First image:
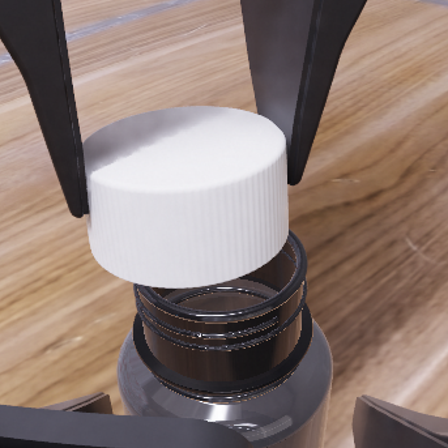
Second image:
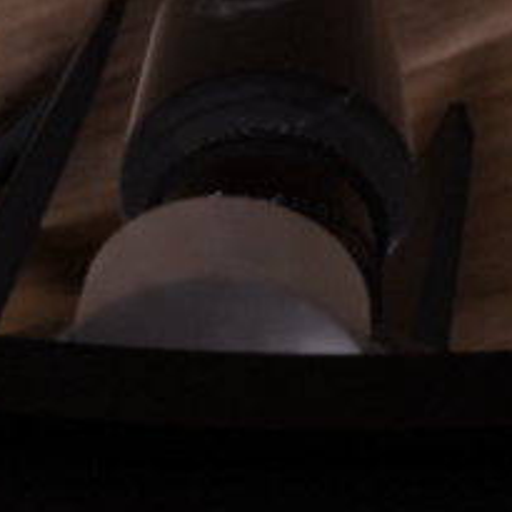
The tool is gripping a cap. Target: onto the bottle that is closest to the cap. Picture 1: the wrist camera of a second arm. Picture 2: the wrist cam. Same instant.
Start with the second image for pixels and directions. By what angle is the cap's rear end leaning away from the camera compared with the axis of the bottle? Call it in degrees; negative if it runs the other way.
-5.9

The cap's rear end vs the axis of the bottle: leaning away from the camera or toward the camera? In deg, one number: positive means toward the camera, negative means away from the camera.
5.9

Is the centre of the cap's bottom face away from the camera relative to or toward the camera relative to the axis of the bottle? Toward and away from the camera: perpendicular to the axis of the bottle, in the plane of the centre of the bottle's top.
Toward

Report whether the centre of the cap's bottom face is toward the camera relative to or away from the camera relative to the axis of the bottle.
Toward

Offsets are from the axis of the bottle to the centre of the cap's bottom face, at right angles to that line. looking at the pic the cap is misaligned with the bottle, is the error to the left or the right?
to the left

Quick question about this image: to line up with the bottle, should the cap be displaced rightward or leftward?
It should be displaced rightward.
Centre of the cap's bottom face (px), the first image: [188, 231]
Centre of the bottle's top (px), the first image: [219, 256]
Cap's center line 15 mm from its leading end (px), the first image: [181, 158]
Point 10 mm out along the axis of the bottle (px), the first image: [217, 212]
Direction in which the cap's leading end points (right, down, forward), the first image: [0.06, 0.93, 0.36]
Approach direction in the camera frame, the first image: [0.04, 0.89, 0.45]
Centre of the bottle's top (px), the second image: [259, 316]
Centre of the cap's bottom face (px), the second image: [225, 312]
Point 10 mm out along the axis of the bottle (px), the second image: [256, 365]
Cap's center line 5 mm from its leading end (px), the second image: [222, 333]
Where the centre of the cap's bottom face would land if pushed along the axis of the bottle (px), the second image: [226, 292]
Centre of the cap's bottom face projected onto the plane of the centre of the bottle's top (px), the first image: [190, 248]

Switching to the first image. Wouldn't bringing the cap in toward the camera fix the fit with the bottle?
Yes

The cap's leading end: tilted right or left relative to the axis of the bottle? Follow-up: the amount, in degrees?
Right, 1.2 degrees
